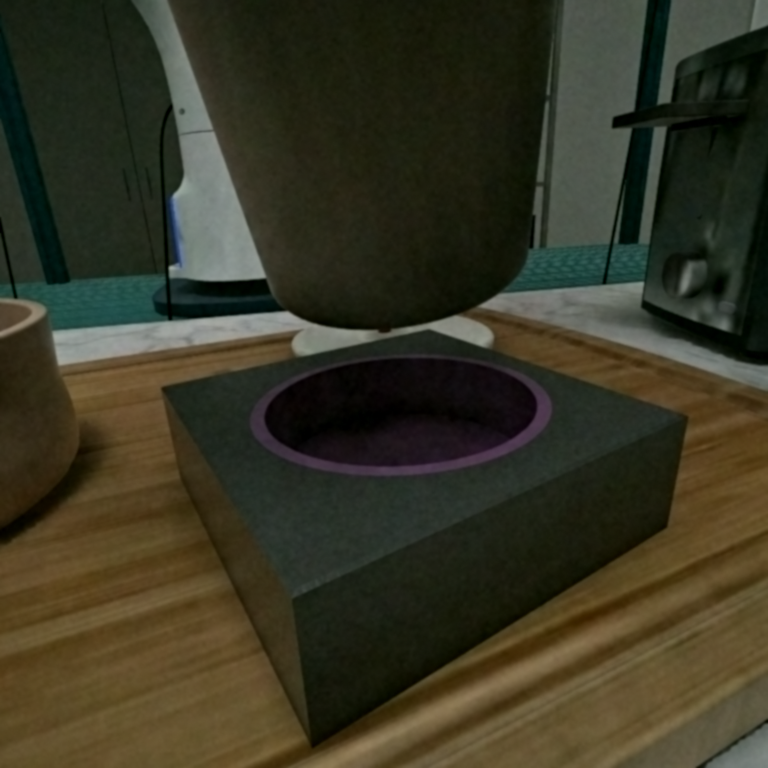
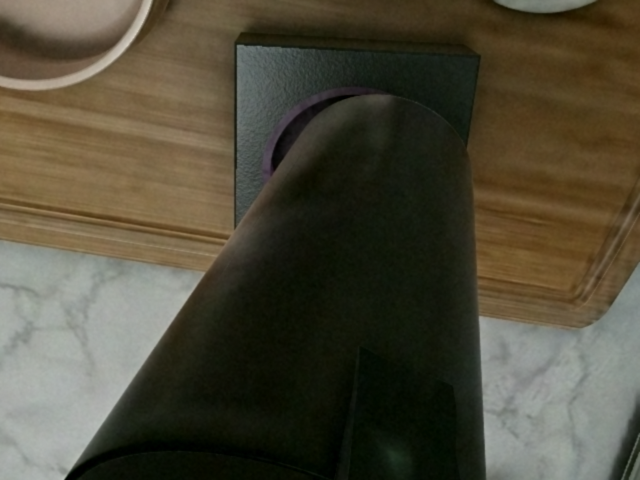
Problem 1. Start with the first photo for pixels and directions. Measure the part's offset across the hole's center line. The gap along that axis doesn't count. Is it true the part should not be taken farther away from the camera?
Yes
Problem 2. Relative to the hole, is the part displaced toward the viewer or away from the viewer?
Away from the viewer
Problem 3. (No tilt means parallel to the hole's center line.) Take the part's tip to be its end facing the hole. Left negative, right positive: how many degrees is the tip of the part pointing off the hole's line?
5°
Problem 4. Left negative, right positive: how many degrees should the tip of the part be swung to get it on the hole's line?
-5°
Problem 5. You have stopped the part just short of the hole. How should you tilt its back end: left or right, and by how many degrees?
Right, 5°
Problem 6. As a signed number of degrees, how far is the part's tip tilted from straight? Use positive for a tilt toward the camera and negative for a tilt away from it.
-18°
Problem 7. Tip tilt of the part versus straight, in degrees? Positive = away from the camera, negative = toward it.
+18°
